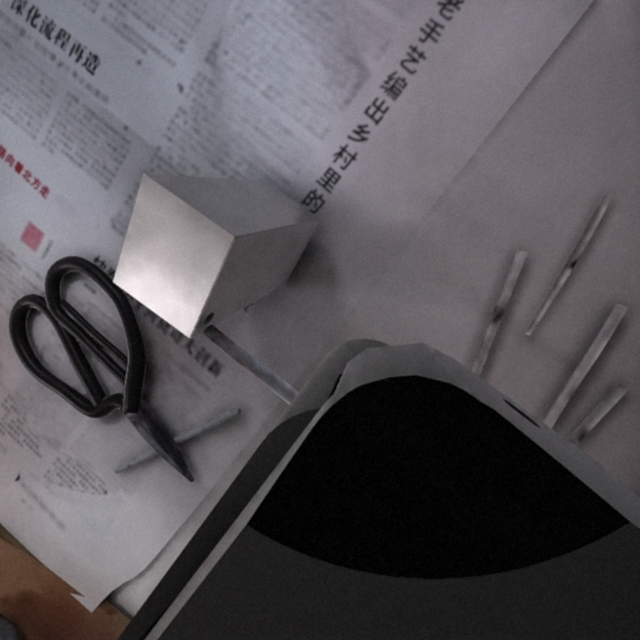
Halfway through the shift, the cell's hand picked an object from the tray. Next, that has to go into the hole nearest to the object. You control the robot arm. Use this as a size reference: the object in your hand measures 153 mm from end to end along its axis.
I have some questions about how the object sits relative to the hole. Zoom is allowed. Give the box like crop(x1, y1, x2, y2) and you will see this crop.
crop(170, 290, 270, 390)
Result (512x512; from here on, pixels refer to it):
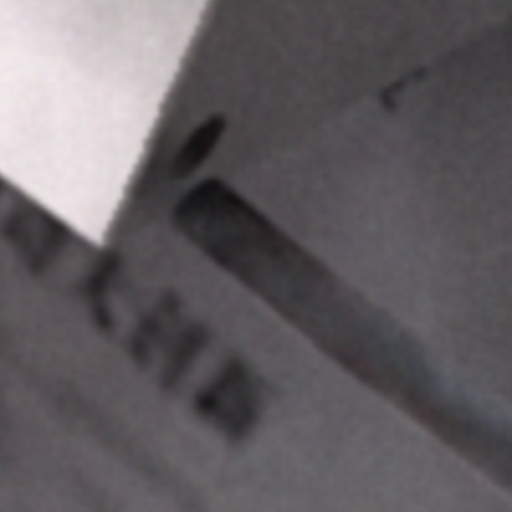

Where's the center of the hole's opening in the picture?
(198, 147)

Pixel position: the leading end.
(193, 201)

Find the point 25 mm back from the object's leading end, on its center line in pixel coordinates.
(464, 413)

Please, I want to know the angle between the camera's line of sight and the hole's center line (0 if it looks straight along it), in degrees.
71°

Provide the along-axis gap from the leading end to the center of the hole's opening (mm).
1 mm

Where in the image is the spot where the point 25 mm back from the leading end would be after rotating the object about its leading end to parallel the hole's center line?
(474, 405)

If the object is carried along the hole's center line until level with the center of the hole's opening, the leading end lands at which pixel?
(178, 190)

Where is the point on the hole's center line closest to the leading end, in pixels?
(212, 158)

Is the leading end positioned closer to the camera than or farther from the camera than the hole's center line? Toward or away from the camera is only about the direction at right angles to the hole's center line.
Farther

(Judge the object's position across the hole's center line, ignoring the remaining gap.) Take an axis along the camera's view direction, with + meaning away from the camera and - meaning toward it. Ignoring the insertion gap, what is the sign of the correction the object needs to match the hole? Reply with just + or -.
-

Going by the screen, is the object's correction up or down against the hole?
The correction is up on the screen.
